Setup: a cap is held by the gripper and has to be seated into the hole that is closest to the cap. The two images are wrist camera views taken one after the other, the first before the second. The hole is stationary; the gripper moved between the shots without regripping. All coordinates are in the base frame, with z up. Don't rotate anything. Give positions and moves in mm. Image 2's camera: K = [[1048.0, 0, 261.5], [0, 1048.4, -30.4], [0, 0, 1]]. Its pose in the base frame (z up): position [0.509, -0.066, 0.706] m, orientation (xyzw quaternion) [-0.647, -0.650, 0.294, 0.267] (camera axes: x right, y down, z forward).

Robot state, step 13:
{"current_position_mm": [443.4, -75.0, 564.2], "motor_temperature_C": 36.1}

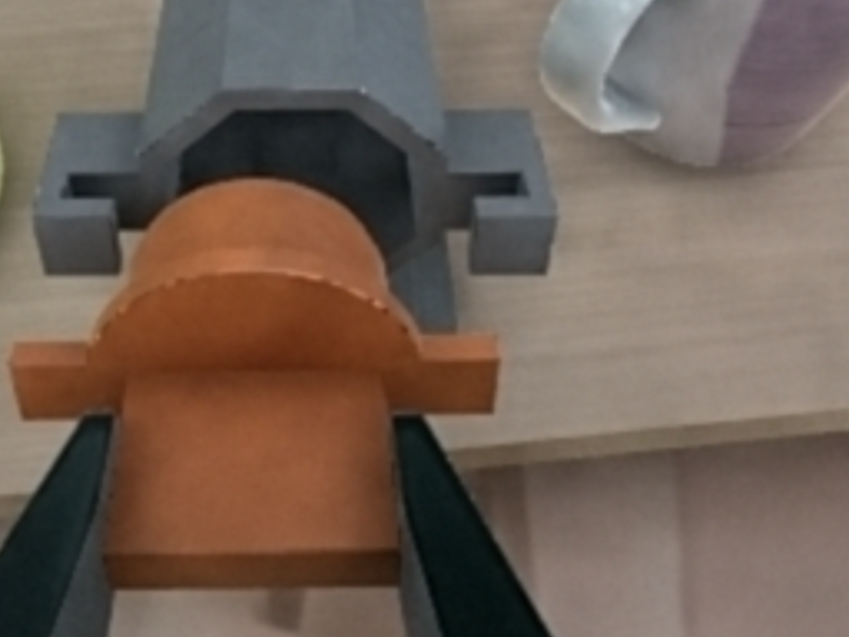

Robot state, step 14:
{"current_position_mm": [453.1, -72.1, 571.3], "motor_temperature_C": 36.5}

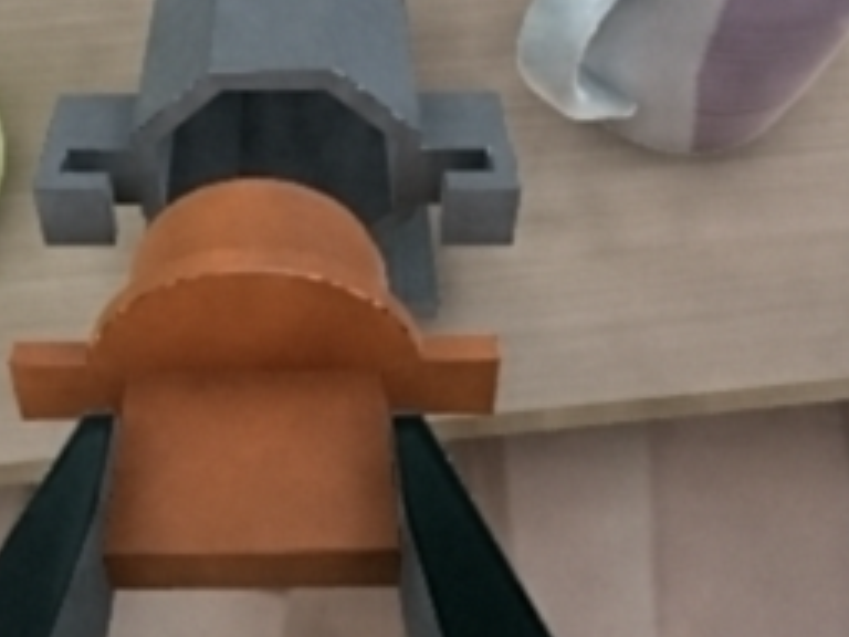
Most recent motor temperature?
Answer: 36.5 C
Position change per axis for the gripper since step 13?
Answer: [9.7, 2.9, 7.1]
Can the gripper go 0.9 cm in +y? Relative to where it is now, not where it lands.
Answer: [0.0, 9.0, 0.0]
